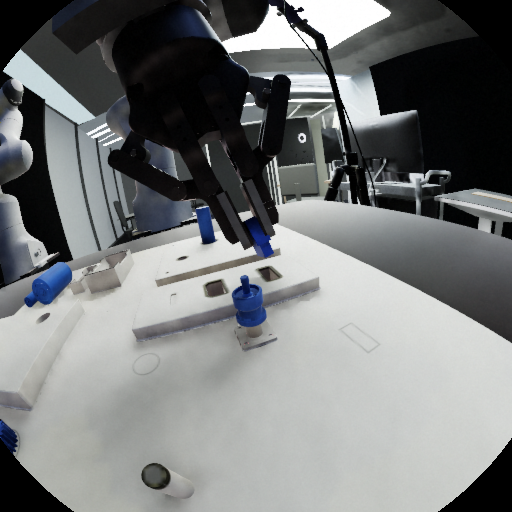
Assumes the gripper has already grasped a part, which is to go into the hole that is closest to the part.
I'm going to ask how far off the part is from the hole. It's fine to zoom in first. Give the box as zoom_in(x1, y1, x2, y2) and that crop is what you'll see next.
zoom_in(220, 200, 320, 300)
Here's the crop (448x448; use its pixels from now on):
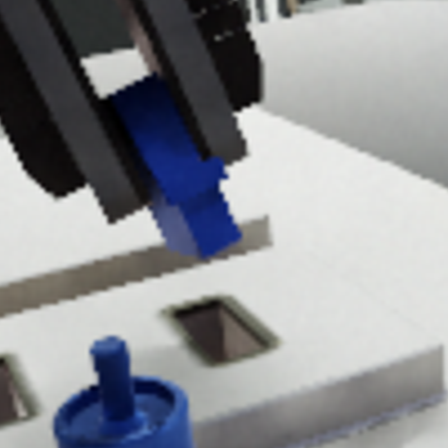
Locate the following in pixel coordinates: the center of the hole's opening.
(216, 328)
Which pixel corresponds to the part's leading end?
(204, 245)
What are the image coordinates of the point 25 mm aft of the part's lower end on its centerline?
(130, 89)
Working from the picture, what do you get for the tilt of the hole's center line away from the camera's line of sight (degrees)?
64°
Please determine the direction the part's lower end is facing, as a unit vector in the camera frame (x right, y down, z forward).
[0.43, 0.89, 0.17]
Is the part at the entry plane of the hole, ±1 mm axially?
No
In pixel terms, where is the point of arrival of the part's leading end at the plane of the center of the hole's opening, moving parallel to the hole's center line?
(216, 327)
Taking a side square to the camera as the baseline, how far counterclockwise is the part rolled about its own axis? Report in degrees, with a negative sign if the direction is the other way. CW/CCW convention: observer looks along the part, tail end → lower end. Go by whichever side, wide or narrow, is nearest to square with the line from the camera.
14
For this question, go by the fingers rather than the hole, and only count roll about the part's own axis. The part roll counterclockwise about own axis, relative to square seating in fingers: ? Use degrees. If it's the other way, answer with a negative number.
11
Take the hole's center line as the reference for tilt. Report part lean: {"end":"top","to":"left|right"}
{"end":"top","to":"left"}
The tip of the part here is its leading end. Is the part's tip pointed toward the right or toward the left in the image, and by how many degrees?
Toward the right, 17°
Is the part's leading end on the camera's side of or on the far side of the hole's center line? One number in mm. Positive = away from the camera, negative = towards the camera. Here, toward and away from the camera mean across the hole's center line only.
0
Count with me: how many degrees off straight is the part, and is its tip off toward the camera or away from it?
9 degrees, toward the camera.
